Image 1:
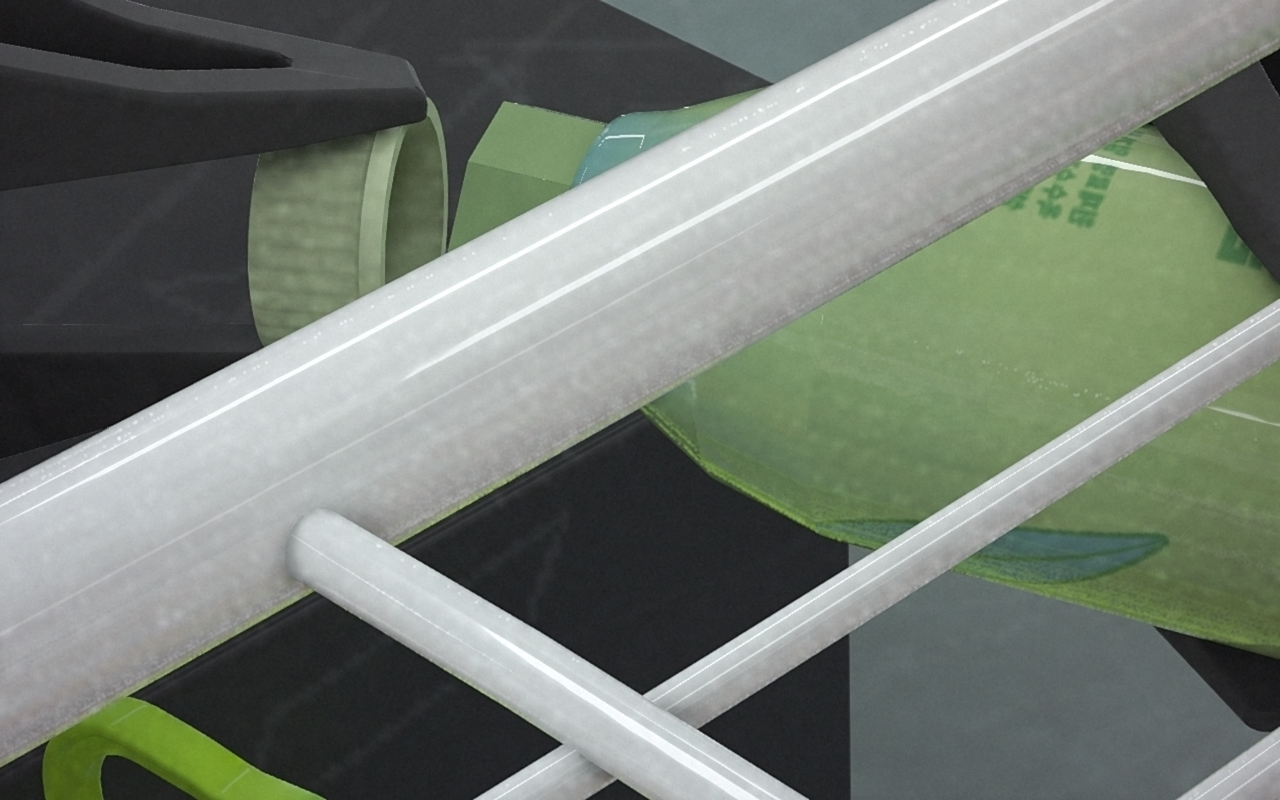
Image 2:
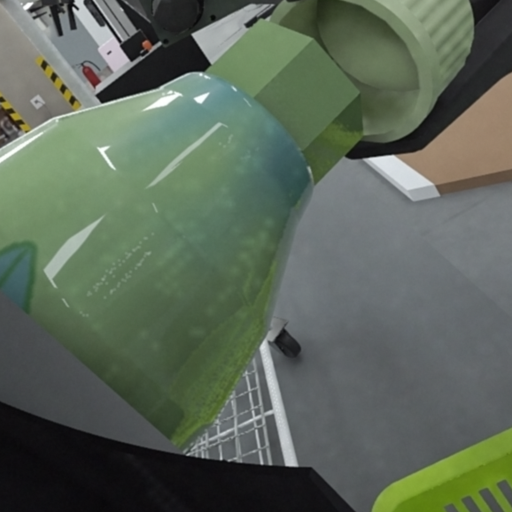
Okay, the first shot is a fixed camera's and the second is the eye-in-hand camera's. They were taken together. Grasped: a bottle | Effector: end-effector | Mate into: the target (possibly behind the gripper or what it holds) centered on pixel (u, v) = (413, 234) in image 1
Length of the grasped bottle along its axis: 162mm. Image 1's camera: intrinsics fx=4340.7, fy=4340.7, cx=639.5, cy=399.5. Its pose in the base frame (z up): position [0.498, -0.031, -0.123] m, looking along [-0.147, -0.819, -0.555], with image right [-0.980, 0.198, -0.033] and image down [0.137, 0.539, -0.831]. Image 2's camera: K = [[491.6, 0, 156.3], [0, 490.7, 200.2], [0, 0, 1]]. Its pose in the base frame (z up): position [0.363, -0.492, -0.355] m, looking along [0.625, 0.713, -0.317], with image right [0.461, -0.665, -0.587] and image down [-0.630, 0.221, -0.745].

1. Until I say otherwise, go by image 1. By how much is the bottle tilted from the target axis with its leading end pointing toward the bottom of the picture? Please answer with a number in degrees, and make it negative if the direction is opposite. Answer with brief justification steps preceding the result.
Leading end at (493, 209)
50 mm back along its center line: (905, 313)
If it were straight, that would be at (926, 244)
The difference has a component of 70.3 px toward the bottom of the picture
At about 8.93 px/mm, that's 70.3 / 8.93 = 7.9 mm
Its back end leans asin(7.9 / 50) = 9° that way, so its leading end points toward the top of the picture
So: -9

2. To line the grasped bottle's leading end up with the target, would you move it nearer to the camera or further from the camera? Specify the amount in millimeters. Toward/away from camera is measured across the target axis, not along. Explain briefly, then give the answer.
Image 1: leading end at (493, 209), target at (413, 234)
Image 2: leading end at (299, 85), target at (340, 71)
Let g be the gap along the axis, d the offset away from image 1's camera, and s the offset downward in image 1
s ≈ -3.6 mm
In image 1 it looks 8.9 mm out along the axis: 0.97 g + 0.22 d = 8.9
In image 2 it looks -3.4 mm across the axis (right is positive): 0.84 d + 0.54 s = -3.4
Solving: g = 9.6 mm, d = -1.7 mm
So: 1.7 mm further

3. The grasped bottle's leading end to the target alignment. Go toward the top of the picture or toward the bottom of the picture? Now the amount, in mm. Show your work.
Leading end at (493, 209), target at (413, 234)
Gap along the axis ≈ 9.6 mm
Pushed straight in, it lands at (412, 203)
Its miss has a component of 31.4 px toward the top of the picture
Scale that way ≈ 8.68 px/mm
Offset = 31.4 / 8.68 = 3.6 mm
So: 3.6 mm down

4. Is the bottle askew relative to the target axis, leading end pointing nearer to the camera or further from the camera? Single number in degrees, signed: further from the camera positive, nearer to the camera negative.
7

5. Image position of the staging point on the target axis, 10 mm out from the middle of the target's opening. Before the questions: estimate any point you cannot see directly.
(498, 241)

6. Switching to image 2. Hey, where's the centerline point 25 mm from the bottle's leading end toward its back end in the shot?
(195, 188)

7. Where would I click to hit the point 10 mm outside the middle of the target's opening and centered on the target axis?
(307, 105)

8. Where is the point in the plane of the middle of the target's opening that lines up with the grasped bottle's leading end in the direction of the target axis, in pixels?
(331, 52)
